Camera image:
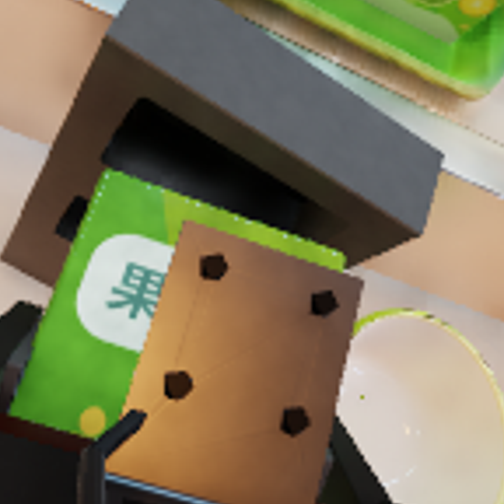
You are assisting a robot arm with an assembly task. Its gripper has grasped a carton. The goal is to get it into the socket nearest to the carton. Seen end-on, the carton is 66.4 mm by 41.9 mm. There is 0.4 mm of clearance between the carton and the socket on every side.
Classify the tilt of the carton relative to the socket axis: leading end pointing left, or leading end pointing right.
left
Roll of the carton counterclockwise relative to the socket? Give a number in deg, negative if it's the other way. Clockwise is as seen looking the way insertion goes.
10
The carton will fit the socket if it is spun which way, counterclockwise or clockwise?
clockwise
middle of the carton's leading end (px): (210, 241)
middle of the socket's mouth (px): (218, 191)
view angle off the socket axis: 60 degrees
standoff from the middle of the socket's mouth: 15.9 mm
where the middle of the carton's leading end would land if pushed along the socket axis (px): (230, 195)
